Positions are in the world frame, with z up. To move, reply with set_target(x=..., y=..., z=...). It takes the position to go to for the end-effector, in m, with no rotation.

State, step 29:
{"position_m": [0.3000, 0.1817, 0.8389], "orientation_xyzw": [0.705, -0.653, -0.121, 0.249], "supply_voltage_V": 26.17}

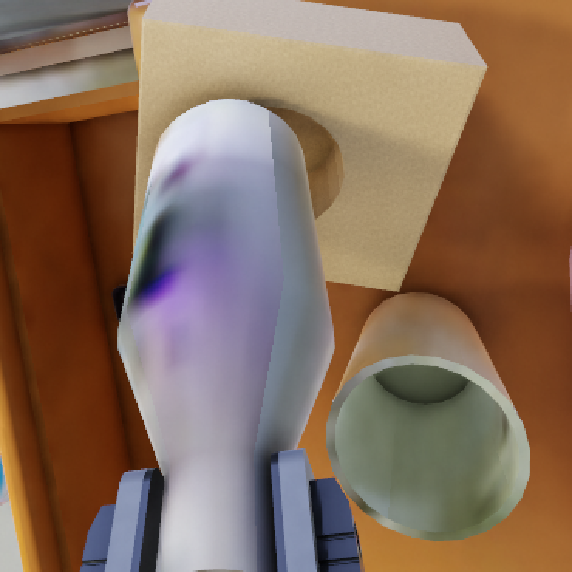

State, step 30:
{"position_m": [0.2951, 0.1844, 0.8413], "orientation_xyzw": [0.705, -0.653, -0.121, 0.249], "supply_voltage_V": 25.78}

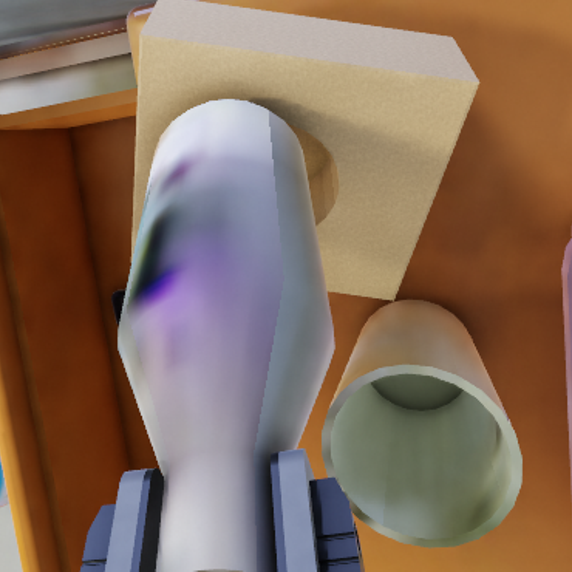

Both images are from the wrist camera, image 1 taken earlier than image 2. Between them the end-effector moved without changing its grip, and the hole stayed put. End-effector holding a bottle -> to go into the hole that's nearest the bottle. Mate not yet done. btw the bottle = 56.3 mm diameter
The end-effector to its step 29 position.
set_target(x=0.3000, y=0.1817, z=0.8389)
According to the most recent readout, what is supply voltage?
25.78 V
